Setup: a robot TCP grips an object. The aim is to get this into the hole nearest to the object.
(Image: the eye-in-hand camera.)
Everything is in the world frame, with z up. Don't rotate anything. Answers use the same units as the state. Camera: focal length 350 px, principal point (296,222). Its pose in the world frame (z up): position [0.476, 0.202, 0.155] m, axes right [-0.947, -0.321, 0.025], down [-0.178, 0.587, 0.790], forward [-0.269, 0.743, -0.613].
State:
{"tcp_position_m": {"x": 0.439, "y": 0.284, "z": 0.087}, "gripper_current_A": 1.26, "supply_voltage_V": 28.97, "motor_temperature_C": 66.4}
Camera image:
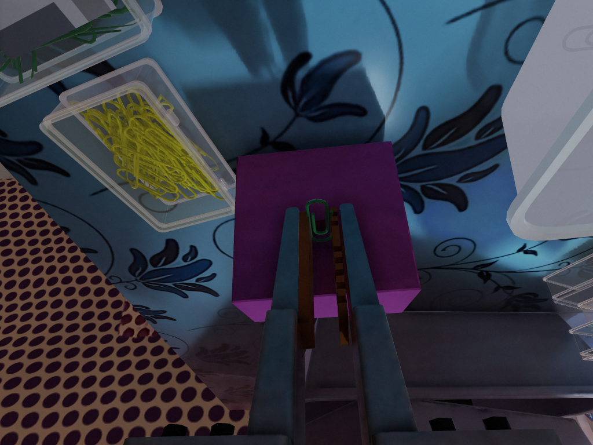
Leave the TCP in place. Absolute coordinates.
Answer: {"x": 0.439, "y": 0.284, "z": 0.087}
